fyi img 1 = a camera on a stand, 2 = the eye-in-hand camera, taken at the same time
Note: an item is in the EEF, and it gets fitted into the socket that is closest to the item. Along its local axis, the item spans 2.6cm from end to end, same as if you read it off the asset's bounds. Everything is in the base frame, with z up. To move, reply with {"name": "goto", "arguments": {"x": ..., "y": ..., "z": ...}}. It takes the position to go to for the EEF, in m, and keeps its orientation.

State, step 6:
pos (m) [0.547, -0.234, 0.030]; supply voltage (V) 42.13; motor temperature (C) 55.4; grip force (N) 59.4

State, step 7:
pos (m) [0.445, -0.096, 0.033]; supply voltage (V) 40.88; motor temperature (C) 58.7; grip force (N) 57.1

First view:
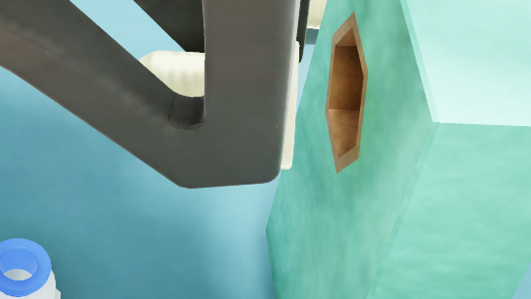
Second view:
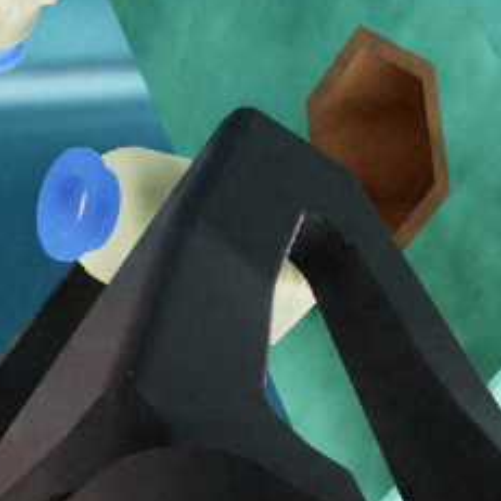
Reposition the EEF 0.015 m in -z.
{"name": "goto", "arguments": {"x": 0.445, "y": -0.096, "z": 0.018}}

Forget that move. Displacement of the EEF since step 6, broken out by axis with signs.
[-0.102, 0.138, 0.003]
